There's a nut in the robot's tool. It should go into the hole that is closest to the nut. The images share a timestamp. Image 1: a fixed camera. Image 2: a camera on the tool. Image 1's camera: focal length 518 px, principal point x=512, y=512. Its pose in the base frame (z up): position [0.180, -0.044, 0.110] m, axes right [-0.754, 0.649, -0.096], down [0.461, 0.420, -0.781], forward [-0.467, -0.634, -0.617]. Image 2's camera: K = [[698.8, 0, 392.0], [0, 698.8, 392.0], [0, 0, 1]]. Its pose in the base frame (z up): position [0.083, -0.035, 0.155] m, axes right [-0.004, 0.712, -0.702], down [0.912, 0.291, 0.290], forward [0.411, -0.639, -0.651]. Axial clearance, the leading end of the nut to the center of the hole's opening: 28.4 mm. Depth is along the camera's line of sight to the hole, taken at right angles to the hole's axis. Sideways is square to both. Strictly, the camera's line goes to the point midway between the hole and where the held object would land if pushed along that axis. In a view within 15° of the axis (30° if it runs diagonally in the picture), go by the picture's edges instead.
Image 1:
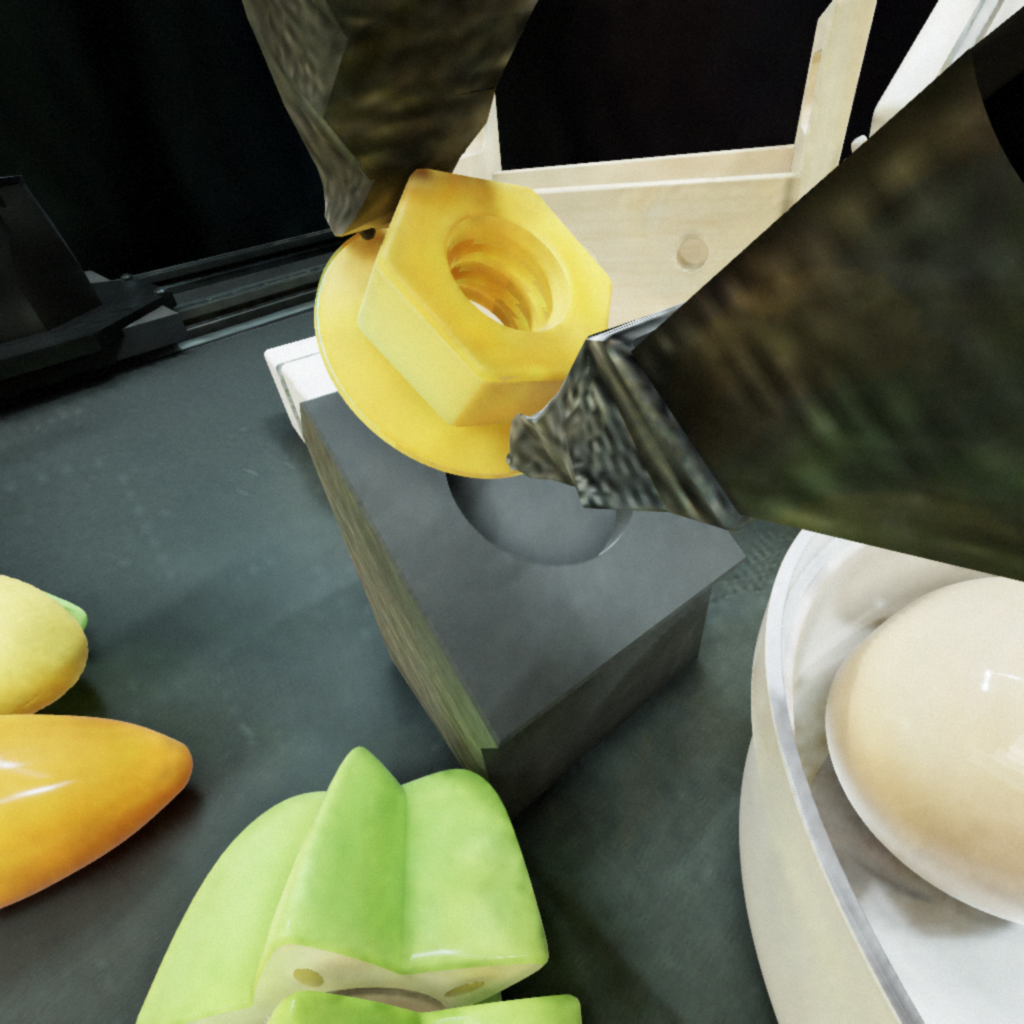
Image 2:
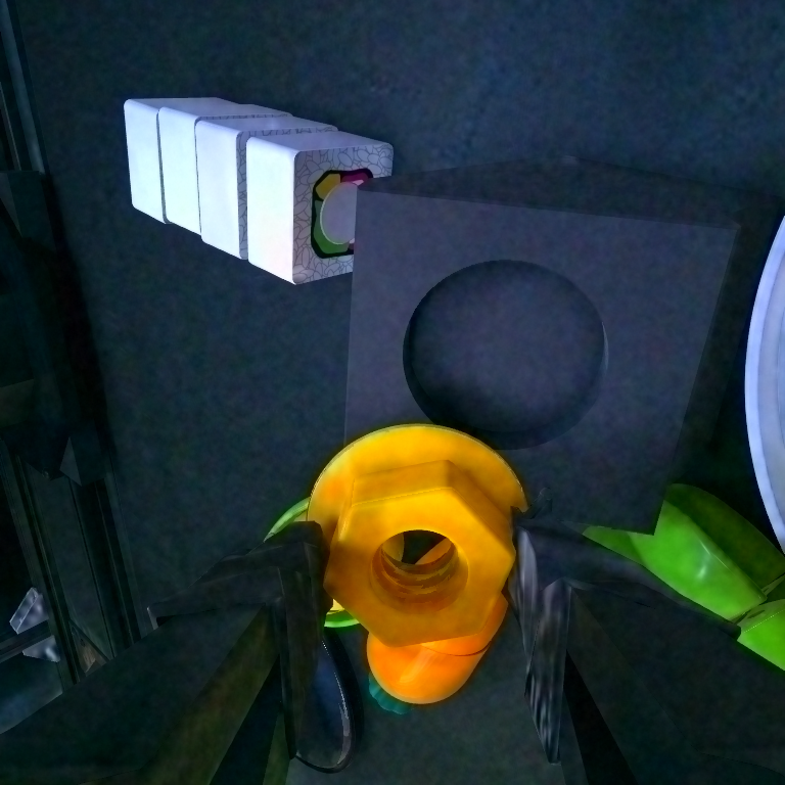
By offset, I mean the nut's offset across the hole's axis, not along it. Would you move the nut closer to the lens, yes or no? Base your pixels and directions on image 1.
No
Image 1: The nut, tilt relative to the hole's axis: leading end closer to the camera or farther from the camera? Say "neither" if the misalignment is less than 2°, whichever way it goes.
neither
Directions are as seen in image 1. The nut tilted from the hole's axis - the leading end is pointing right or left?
left
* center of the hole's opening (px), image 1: x=544, y=468
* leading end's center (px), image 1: x=466, y=345
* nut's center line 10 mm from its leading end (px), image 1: x=501, y=289
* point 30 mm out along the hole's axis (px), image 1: x=625, y=359
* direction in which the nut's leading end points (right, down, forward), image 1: [-0.44, 0.31, 0.84]
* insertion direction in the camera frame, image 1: [-0.29, 0.40, 0.87]
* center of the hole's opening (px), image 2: x=502, y=360
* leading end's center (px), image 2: x=417, y=526
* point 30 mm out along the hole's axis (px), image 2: x=497, y=438
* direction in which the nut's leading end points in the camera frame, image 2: [0.02, -0.33, 0.94]
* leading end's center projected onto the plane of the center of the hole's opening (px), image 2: x=437, y=441
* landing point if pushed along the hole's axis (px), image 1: x=429, y=460
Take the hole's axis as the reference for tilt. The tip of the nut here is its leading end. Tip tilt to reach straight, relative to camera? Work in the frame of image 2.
6° toward the camera.
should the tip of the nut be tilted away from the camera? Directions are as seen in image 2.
no
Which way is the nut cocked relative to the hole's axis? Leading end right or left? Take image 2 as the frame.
left
